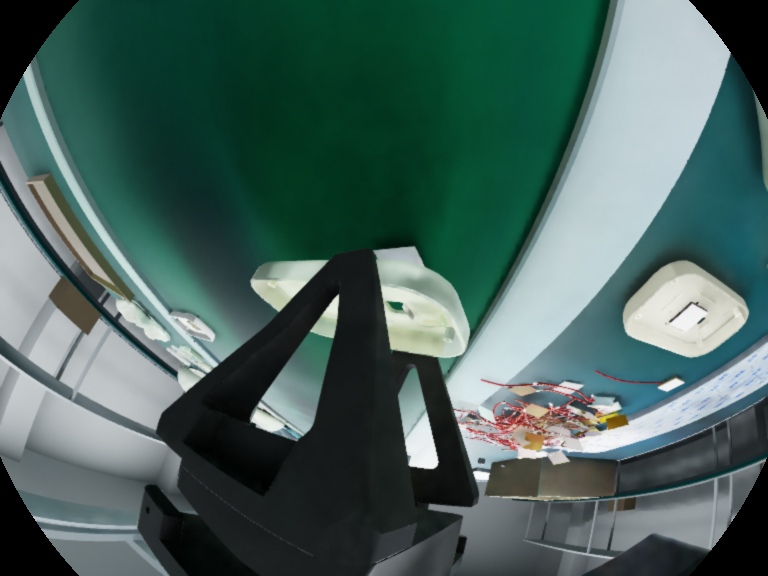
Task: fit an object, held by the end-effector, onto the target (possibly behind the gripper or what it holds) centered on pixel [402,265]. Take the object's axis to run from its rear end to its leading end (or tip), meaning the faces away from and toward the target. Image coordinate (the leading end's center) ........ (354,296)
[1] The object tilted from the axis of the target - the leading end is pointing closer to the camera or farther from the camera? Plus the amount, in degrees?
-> 9 deg closer

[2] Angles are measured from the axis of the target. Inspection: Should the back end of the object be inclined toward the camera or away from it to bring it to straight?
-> The back end should be inclined 9° toward the camera.

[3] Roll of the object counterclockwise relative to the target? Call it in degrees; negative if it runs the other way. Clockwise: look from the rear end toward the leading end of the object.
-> -2

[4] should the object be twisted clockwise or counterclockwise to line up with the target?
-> counterclockwise

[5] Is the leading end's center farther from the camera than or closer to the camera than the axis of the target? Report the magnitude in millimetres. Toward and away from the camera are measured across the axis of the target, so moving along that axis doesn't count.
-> 1.6 mm closer

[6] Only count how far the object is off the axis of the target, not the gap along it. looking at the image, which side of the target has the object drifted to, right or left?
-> left

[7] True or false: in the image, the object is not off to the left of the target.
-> False

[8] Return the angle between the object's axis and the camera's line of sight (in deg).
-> 67

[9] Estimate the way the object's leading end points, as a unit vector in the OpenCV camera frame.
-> [0.33, -0.83, 0.46]

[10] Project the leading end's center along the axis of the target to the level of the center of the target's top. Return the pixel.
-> (374,252)
